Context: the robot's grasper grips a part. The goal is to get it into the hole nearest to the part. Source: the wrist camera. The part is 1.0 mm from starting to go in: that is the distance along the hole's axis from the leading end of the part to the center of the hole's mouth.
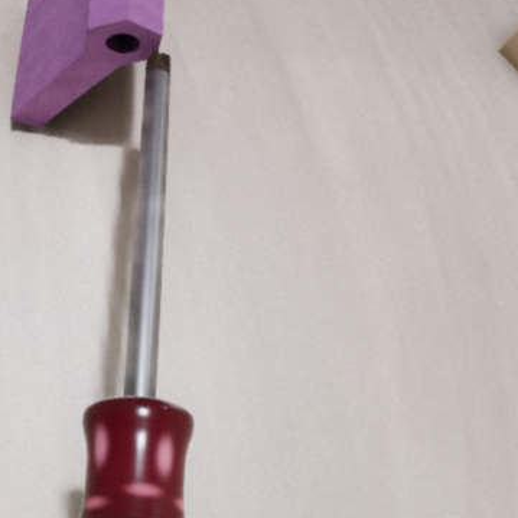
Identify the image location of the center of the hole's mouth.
(122, 43)
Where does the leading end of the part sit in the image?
(158, 55)
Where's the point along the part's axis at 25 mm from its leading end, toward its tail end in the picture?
(155, 114)
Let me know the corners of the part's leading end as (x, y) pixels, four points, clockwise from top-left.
(154, 46), (172, 53), (163, 64), (145, 58)
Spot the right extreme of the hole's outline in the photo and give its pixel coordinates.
(140, 44)
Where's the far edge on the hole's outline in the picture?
(122, 53)
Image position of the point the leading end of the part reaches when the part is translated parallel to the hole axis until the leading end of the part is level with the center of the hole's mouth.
(159, 53)
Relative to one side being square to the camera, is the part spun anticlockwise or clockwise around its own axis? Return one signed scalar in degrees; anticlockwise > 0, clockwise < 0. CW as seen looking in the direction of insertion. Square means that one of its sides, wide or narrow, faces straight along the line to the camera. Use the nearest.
-25
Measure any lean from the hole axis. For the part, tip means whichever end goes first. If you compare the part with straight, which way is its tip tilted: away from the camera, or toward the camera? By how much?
Away from the camera, 10 degrees
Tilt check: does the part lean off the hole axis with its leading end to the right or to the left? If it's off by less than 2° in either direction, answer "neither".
neither
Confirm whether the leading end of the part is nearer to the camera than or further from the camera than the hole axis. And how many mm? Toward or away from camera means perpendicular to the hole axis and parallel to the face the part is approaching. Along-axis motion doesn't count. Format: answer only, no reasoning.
3 mm further
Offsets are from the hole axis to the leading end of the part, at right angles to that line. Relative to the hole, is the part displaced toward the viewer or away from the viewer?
Away from the viewer
